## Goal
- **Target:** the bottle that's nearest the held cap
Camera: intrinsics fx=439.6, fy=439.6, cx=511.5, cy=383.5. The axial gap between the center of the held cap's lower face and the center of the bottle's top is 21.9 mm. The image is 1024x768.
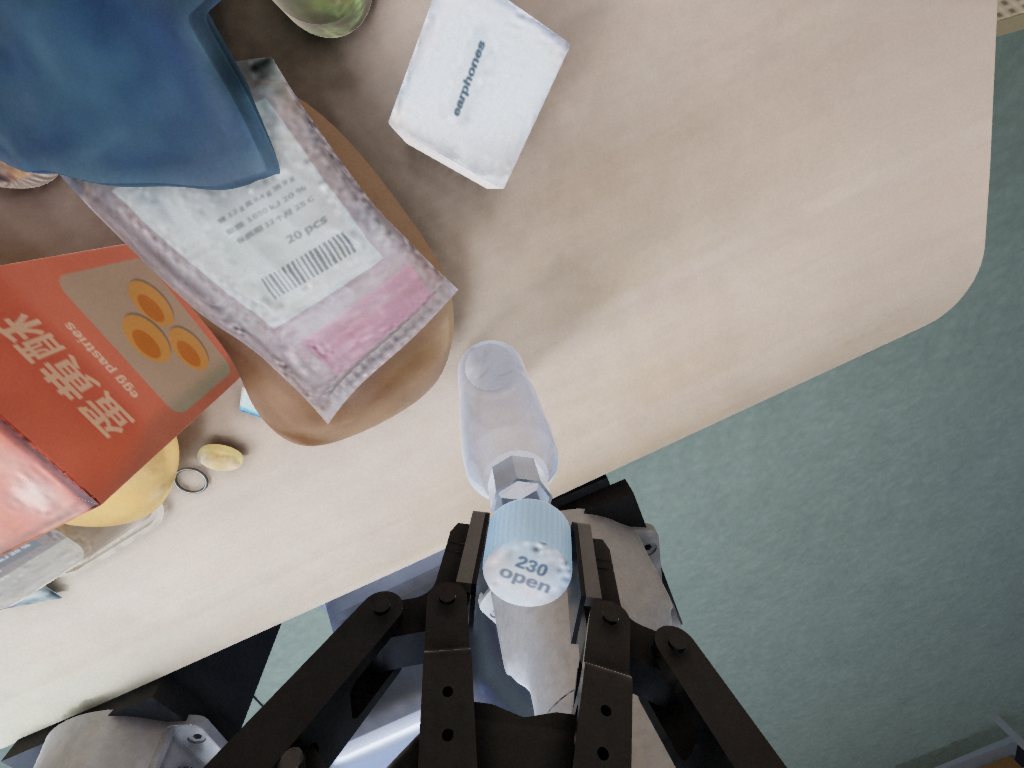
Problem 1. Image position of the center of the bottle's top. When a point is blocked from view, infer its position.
(521, 503)
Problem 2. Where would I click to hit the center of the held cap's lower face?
(528, 532)
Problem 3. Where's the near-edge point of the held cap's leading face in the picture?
(521, 497)
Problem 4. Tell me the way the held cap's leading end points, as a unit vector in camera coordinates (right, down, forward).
[0.07, -0.36, 0.93]
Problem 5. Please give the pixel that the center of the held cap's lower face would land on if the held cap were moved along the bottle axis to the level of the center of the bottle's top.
(520, 497)
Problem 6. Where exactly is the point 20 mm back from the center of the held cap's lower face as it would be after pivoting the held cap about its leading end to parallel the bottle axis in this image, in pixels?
(537, 571)
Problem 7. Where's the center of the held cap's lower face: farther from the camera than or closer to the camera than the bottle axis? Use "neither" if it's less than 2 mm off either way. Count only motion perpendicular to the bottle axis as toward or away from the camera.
closer
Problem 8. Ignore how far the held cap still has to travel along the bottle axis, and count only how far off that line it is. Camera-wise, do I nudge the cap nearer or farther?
farther
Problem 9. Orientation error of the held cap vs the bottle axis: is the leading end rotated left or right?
right
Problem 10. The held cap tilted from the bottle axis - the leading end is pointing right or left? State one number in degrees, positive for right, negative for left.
11
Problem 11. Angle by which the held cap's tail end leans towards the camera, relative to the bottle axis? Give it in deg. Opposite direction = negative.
5
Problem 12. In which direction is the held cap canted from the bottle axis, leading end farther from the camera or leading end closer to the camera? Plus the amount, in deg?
farther, 5 degrees
